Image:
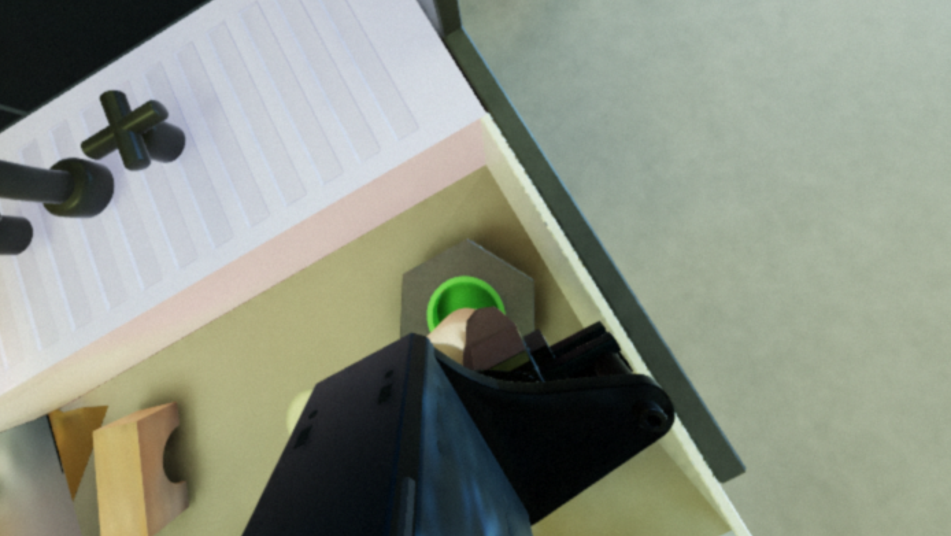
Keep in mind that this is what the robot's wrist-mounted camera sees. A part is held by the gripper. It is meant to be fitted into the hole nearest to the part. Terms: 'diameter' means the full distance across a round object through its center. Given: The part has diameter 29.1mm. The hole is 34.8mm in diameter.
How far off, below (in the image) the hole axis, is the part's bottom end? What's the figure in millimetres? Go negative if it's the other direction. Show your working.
Leading end at [467, 337], hole at [465, 316]
Gap along the axis ≈ 2.9 mm
Pushed straight in, it lands at [468, 336]
Its miss has a component of 20.2 px down in the image
Scale that way ≈ 2.03 px/mm
Offset = 20.2 / 2.03 = 10.0 mm
Final answer: +10.0
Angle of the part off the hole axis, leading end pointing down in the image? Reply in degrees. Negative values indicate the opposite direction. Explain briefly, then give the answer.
Leading end at [467, 337]
30 mm back along its center line: [461, 350]
If it were straight, that would be at [463, 352]
The difference has a component of 1.8 px up in the image
At about 2.43 px/mm, that's 1.8 / 2.43 = 0.7 mm
Its back end leans asin(0.7 / 30) = 1° that way, so its leading end points down in the image
Final answer: +1
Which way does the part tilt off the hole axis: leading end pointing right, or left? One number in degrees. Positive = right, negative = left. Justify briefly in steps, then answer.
Leading end at [467, 337]
30 mm back along its center line: [461, 350]
If it were straight, that would be at [463, 352]
The difference has a component of 1.5 px left
At about 2.3 px/mm, that's 1.5 / 2.3 = 0.7 mm
Its back end leans asin(0.7 / 30) = 1° that way, so its leading end points right
Final answer: +1
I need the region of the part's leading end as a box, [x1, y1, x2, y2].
[439, 308, 496, 368]
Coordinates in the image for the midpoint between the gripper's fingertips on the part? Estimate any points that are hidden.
[444, 348]
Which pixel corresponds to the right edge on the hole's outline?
[499, 317]
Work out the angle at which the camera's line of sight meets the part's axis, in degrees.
11
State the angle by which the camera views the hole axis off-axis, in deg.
10
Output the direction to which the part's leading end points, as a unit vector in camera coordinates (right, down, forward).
[0.18, 0.18, 0.97]
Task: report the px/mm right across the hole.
1.9
